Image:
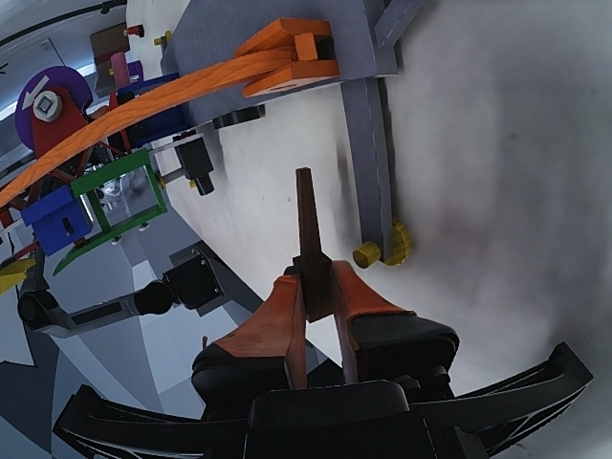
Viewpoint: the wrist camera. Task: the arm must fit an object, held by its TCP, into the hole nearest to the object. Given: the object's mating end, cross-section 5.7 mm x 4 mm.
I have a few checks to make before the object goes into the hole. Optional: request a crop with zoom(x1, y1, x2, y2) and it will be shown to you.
zoom(190, 30, 400, 240)
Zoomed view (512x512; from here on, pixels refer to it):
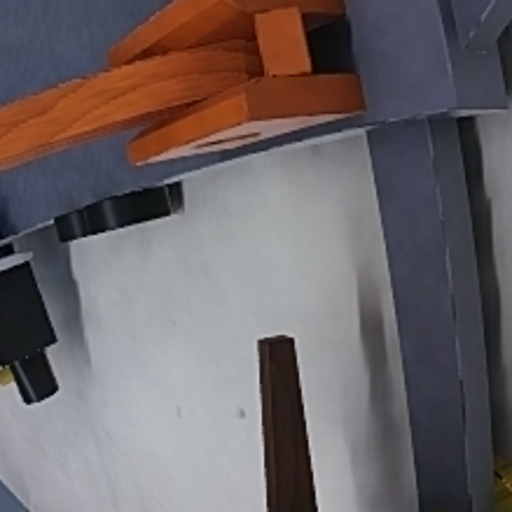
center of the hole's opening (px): (226, 139)
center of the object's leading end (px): (275, 338)
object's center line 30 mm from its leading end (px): (292, 508)
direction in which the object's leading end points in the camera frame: [-0.09, -0.91, -0.41]
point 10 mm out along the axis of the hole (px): (240, 203)
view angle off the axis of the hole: 85°
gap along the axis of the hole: 32.0 mm
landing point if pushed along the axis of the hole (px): (230, 139)
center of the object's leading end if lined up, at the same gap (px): (272, 341)

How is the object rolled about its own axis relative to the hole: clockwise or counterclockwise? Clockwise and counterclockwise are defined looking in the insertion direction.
clockwise

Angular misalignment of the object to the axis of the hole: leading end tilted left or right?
right

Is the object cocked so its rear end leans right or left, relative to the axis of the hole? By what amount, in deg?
left, 7°

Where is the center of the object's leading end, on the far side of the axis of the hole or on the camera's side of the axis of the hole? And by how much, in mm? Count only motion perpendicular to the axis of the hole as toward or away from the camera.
Unclear from this view: probably between 9.0 mm to the camera's side and 8.0 mm to the far side. A closer look or another angle would help.
